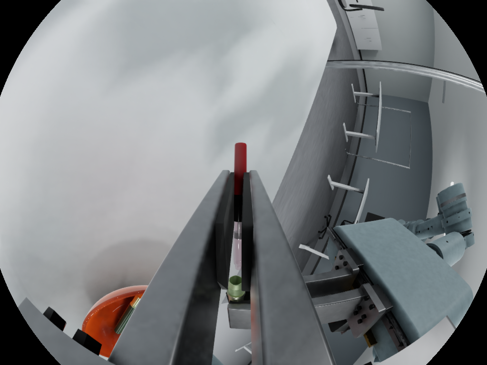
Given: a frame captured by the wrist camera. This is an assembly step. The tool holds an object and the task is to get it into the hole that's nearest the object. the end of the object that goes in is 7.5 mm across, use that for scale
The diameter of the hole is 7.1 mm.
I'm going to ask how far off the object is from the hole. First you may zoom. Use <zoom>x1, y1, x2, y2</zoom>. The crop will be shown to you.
<zoom>180, 210, 280, 310</zoom>
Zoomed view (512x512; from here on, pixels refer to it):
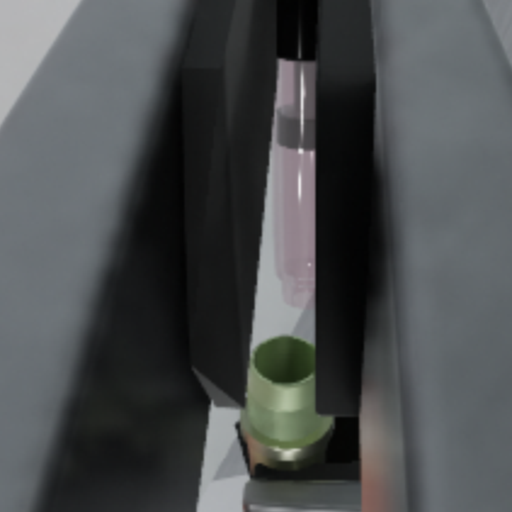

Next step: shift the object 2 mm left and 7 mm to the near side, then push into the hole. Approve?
Not yet. Swing the object's tail end 16.1° to the near side, pivoting on its leading end. Then make that move, and guide it straight in.

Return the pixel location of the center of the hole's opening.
(285, 359)

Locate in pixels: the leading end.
(305, 297)

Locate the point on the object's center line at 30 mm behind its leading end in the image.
(306, 48)

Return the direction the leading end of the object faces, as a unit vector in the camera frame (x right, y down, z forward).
[-0.01, 1.00, 0.03]

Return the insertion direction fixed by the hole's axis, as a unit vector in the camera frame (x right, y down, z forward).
[-0.02, 0.95, 0.31]

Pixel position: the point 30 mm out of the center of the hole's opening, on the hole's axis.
(282, 150)

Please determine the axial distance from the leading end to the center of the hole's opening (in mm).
3 mm

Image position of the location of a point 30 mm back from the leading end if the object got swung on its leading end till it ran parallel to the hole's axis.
(307, 80)

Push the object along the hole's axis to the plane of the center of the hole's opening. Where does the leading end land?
(305, 317)
